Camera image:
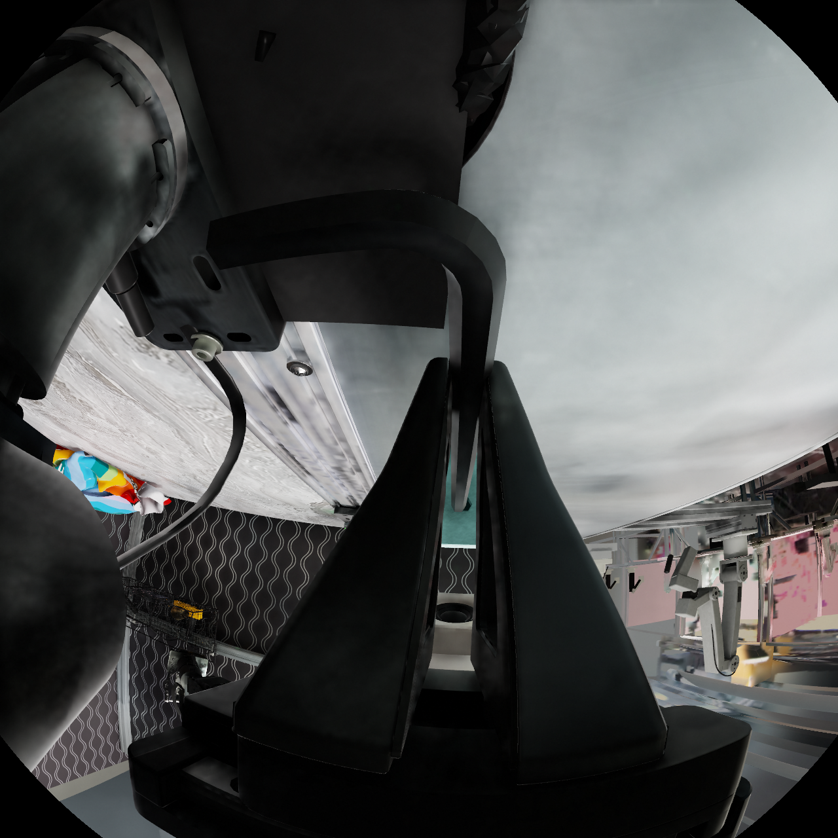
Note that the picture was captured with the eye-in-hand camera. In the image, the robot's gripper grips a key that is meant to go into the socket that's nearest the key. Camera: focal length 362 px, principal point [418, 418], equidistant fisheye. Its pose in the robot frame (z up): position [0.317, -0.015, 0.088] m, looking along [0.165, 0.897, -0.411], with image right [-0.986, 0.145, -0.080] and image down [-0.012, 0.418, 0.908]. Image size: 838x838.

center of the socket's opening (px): [464, 504]
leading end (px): [458, 505]
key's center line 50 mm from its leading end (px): [460, 487]
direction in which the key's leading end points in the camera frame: [0.09, 0.41, 0.91]
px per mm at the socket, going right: 1.6
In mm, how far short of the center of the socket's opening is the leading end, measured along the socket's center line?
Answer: Can't tell exactly from nearly end-on: about 0 to 15 mm. A look from the side would settle it.
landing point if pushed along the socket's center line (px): [458, 506]
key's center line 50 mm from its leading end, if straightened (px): [454, 486]
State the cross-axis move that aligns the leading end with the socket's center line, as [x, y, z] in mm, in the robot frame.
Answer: [-3.6, 0.0, -1.4]
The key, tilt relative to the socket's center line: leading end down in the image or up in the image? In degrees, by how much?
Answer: up, 1 degree
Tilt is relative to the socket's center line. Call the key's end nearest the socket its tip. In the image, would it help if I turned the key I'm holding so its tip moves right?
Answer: Yes
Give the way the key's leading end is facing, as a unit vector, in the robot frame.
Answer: [0.06, 1.00, -0.01]
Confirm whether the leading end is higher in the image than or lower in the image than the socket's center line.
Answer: lower
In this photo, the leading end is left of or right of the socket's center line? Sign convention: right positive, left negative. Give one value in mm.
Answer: -4
